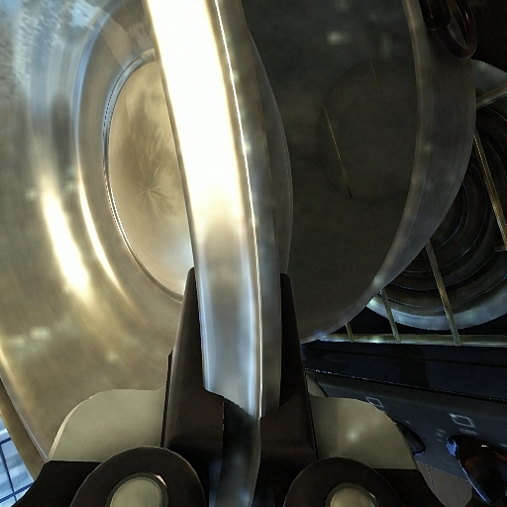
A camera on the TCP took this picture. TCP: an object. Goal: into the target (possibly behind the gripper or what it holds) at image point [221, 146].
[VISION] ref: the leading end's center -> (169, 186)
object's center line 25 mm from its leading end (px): (118, 193)
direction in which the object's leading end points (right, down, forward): [0.67, -0.24, 0.70]
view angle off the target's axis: 55.6 deg
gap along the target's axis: 25.1 mm
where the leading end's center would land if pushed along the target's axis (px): (214, 181)

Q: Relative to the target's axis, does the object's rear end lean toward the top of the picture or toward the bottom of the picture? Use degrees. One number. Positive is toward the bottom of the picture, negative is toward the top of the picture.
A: 0.0

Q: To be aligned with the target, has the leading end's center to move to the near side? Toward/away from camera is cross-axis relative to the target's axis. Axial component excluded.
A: yes

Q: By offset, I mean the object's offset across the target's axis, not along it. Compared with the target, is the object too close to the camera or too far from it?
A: Too far

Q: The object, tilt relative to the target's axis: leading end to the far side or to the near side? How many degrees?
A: far side, 8.4 deg

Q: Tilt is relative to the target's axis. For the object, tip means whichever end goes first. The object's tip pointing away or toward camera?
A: away
